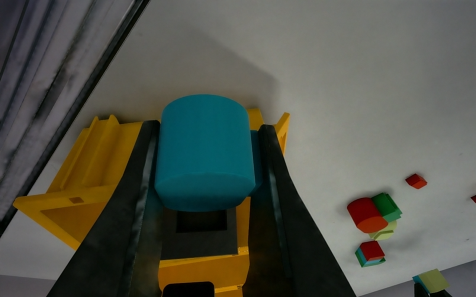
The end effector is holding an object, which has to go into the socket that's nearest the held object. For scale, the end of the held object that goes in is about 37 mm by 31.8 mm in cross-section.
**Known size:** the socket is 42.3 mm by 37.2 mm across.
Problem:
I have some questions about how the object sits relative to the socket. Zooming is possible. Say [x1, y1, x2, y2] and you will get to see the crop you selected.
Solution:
[140, 110, 290, 260]
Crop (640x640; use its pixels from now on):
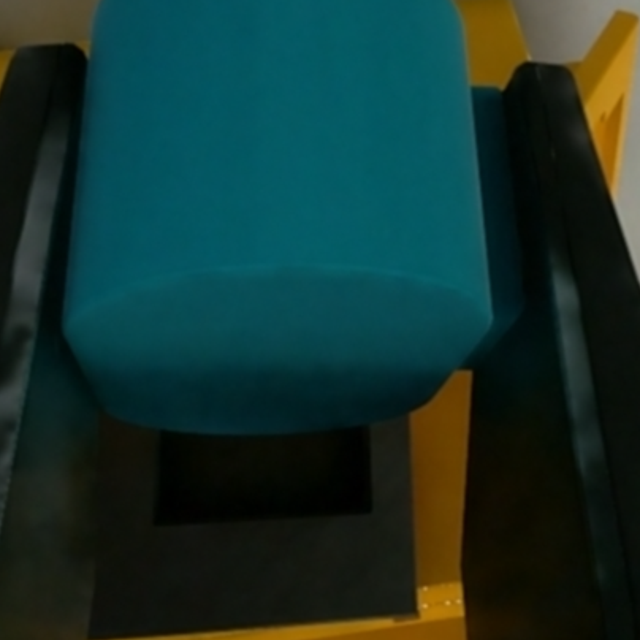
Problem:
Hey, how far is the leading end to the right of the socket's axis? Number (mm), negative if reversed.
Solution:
-1.2
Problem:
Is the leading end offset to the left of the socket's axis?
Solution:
Yes
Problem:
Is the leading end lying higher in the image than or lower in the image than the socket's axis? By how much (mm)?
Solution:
Higher, 13.2 mm
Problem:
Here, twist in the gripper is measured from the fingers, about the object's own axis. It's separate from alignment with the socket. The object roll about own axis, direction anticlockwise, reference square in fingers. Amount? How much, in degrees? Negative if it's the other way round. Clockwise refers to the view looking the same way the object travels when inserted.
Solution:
+1
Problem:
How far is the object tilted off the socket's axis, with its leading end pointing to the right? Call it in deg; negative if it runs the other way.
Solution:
0
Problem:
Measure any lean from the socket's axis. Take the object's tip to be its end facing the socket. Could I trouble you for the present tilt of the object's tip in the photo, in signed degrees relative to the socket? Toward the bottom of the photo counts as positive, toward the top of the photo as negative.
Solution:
+11°
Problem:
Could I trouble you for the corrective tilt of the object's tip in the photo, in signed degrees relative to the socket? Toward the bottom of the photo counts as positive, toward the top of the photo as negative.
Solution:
-11°
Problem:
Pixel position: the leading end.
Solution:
(267, 319)
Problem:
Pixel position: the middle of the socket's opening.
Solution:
(264, 421)
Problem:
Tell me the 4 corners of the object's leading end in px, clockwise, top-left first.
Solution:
(215, 213), (319, 214), (324, 433), (208, 437)
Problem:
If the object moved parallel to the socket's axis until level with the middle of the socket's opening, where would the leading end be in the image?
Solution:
(260, 354)
